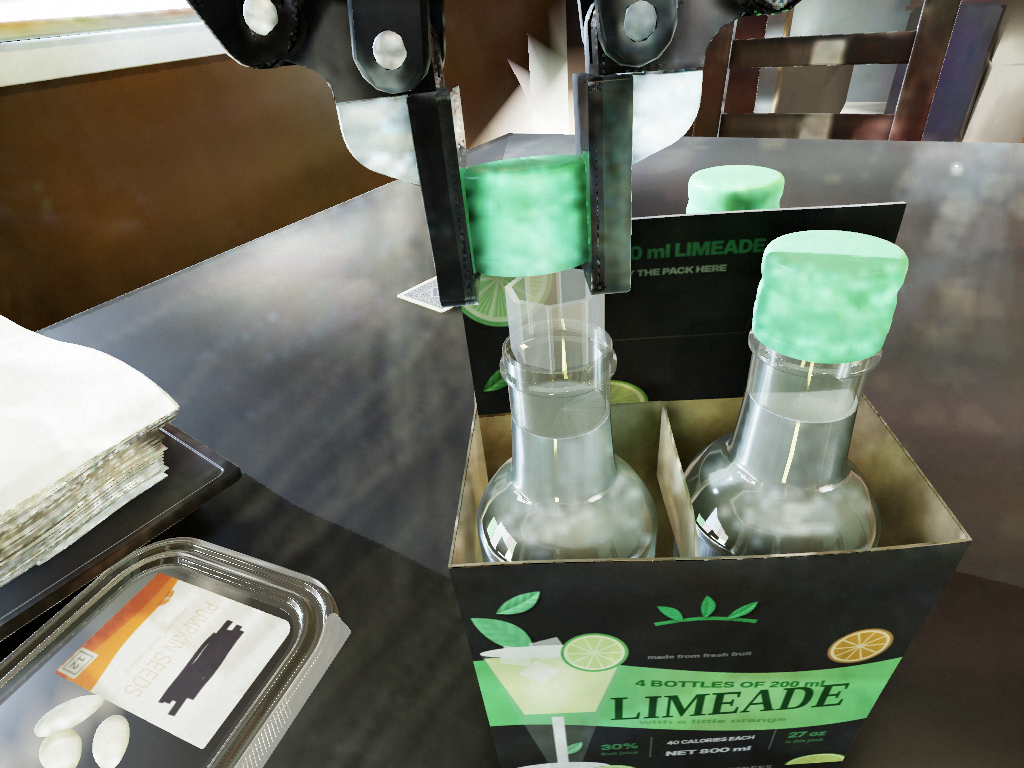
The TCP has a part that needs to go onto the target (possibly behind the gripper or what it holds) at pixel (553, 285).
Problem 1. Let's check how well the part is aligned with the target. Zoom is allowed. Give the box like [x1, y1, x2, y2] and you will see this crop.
[410, 130, 630, 350]
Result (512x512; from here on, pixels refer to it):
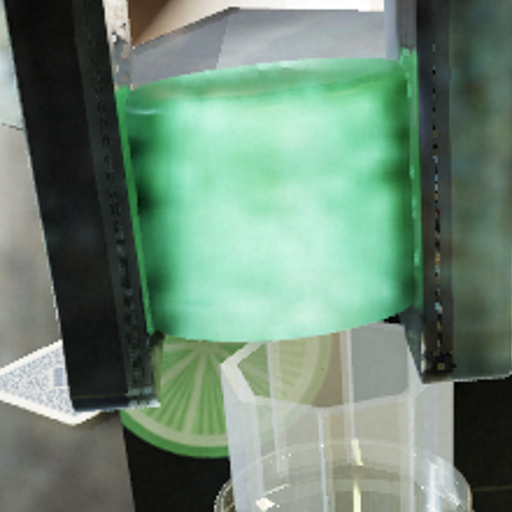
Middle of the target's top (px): (334, 362)
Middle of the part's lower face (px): (282, 300)
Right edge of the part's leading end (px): (425, 286)
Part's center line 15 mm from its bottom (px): (266, 123)
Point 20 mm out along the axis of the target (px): (322, 130)
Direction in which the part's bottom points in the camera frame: [0.11, 0.89, 0.45]
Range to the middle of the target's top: 11.8 cm
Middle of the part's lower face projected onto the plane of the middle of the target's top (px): (286, 348)
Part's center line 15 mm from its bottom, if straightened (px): (270, 127)
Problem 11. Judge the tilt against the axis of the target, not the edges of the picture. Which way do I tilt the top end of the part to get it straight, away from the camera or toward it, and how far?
Toward the camera, 7 degrees
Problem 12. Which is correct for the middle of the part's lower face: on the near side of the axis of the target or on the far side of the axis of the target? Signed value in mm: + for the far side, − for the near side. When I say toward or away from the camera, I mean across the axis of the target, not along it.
+4.0
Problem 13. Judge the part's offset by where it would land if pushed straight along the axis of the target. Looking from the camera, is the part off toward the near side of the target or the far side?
Far side
